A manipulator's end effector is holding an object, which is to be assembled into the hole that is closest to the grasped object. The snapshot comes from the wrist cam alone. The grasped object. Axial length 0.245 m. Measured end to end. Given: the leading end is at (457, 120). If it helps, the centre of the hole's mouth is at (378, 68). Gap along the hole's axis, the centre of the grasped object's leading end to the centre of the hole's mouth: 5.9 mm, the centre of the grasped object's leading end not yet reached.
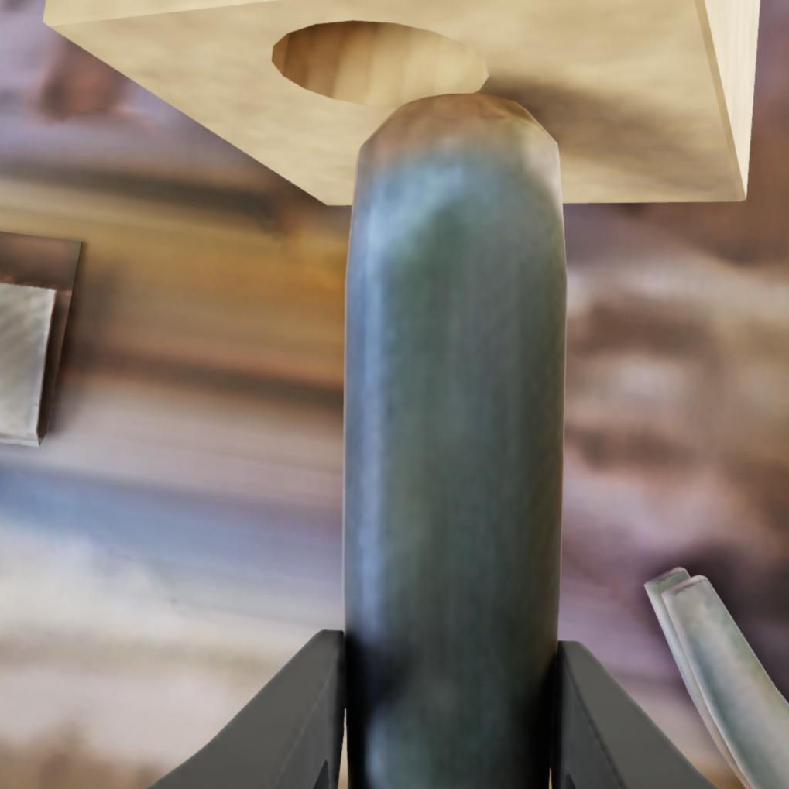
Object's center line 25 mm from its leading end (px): (454, 305)
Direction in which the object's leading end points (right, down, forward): [0.02, -0.99, 0.17]
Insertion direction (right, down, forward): [0.11, -0.98, 0.14]
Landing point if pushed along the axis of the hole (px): (462, 78)

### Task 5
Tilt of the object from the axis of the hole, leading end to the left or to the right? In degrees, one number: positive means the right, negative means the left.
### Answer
-5.4

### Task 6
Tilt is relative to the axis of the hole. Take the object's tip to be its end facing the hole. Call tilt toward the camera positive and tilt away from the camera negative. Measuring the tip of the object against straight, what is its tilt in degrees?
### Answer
-2.0°

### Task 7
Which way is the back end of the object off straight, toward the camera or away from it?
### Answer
Toward the camera, by 2.0°.

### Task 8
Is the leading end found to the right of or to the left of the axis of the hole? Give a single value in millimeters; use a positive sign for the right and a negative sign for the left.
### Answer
11

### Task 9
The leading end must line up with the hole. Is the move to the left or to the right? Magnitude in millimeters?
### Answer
11 mm left
